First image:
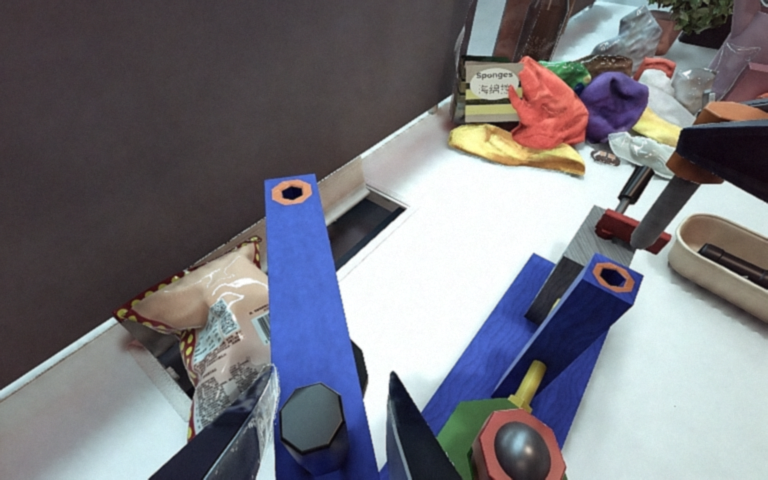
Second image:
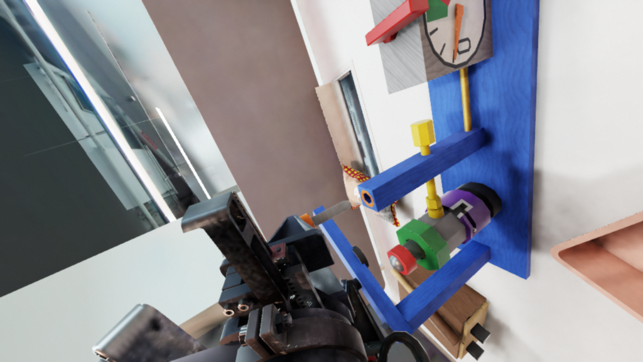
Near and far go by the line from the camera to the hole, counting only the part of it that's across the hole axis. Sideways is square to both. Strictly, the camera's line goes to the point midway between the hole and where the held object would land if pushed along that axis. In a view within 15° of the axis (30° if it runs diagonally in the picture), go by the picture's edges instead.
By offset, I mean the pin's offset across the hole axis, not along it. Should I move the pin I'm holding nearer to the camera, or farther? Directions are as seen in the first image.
I should move it nearer.

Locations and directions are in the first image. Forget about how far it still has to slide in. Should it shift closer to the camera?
Yes

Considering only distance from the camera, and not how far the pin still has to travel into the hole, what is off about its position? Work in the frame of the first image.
It is too far from the camera

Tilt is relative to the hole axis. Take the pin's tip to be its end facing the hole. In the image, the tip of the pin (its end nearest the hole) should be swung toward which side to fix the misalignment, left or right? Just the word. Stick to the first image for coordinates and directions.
left

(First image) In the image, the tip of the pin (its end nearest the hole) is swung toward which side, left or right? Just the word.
right

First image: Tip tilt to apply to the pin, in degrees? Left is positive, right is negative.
+3°
